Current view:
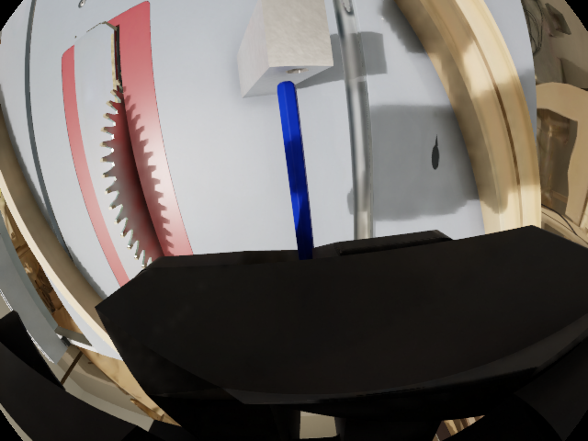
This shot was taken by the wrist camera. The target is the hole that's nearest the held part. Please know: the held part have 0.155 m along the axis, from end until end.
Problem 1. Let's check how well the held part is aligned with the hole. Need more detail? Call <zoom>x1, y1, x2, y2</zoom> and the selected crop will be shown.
<zoom>230, 60, 340, 170</zoom>
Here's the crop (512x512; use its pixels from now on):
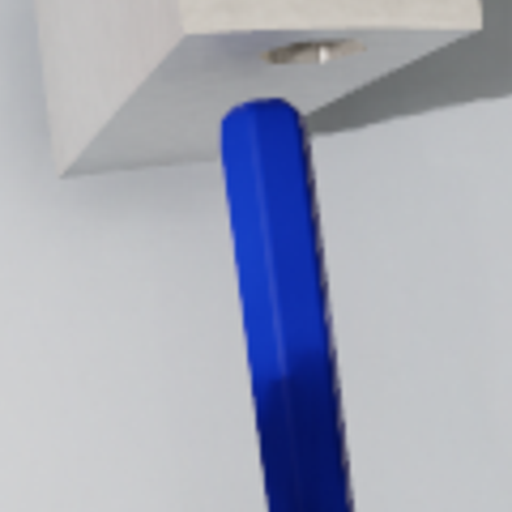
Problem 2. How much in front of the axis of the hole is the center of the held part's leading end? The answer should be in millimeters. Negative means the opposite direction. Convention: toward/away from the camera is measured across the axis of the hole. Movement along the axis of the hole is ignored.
0.1
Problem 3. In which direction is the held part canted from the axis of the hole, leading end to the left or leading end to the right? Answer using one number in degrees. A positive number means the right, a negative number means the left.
-1
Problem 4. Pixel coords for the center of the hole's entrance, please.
x=313, y=52
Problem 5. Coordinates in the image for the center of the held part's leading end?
x=260, y=103
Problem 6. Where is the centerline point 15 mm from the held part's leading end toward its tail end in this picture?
x=285, y=302
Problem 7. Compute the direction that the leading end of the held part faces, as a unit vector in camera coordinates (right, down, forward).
[-0.12, -0.92, -0.37]
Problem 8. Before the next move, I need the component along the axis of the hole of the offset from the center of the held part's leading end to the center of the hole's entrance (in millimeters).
3.5
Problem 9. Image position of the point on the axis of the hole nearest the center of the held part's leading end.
x=318, y=97
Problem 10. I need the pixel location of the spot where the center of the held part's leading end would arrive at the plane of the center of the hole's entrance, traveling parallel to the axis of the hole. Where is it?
x=254, y=57
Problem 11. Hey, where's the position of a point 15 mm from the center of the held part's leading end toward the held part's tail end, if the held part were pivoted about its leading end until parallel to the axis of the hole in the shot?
x=283, y=302
